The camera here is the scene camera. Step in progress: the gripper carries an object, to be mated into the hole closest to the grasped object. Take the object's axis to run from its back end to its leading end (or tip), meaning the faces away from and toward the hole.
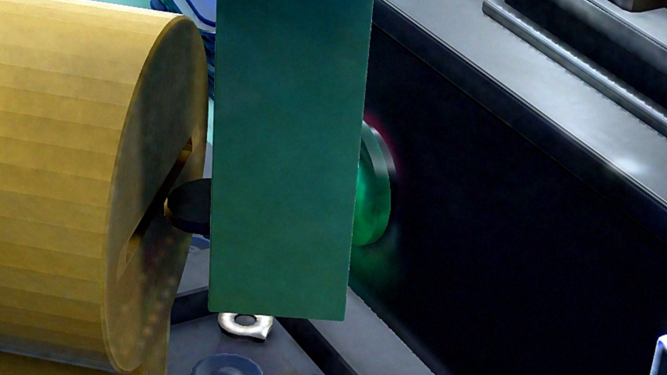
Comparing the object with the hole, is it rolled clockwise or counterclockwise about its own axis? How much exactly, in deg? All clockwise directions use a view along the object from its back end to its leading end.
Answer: Counterclockwise, 1°
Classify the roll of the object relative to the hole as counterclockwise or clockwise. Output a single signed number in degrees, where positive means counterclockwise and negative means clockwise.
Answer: 1
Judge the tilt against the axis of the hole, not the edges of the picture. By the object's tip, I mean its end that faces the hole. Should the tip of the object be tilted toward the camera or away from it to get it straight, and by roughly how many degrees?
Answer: Away from the camera, 2°
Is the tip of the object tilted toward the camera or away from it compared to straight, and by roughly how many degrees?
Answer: Toward the camera, 2°
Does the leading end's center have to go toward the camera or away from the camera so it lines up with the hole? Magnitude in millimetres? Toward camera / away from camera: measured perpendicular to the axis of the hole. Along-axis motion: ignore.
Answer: Away, 2.0 mm
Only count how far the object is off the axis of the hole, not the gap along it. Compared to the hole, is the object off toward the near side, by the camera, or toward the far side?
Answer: Toward the near side, 2.0 mm.
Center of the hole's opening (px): (161, 195)
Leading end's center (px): (164, 202)
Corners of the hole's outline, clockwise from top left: (192, 132), (192, 151), (126, 265), (126, 244)
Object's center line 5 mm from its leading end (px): (189, 204)
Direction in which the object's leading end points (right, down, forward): [-0.99, -0.06, 0.11]
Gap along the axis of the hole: 1.3 mm
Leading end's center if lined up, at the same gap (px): (167, 196)
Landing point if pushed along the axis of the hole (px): (157, 201)
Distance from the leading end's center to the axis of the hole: 2.4 mm
